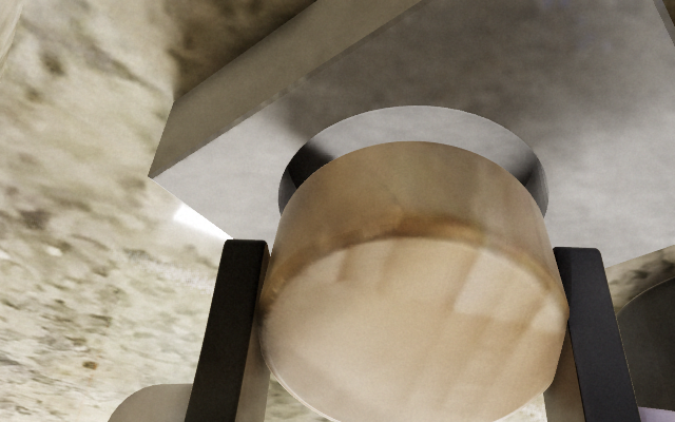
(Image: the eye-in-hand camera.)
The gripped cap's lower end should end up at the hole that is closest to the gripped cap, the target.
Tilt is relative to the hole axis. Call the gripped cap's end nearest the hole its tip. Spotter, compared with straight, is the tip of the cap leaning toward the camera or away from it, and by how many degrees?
Away from the camera, 12°

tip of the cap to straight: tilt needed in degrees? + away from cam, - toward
-12°

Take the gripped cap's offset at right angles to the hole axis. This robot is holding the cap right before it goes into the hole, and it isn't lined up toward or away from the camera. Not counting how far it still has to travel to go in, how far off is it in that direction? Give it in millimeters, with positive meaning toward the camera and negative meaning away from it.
+2.5 mm
